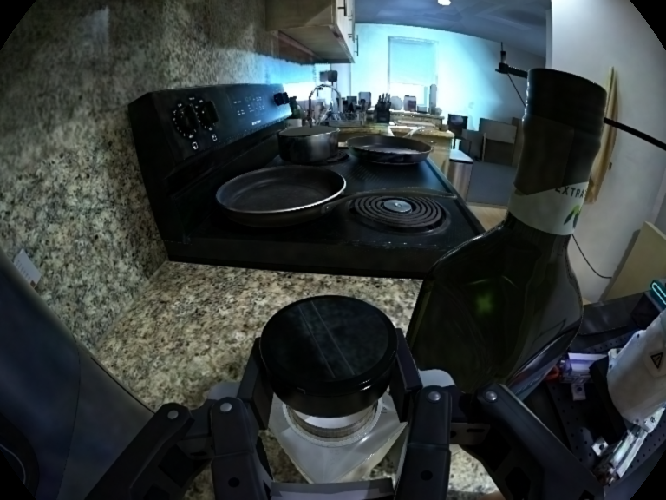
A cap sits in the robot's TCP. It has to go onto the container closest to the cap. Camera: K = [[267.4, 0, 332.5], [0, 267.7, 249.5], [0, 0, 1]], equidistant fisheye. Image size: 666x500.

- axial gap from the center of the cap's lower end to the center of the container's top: 0.024 m
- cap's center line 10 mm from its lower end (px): [329, 349]

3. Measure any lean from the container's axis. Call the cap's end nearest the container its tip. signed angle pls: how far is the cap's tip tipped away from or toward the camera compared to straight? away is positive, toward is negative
-8°

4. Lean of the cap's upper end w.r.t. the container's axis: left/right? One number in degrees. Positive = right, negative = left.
0
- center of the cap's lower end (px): [329, 364]
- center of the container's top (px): [331, 387]
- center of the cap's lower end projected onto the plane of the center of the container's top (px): [331, 388]
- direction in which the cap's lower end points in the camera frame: [0.02, 0.90, 0.44]
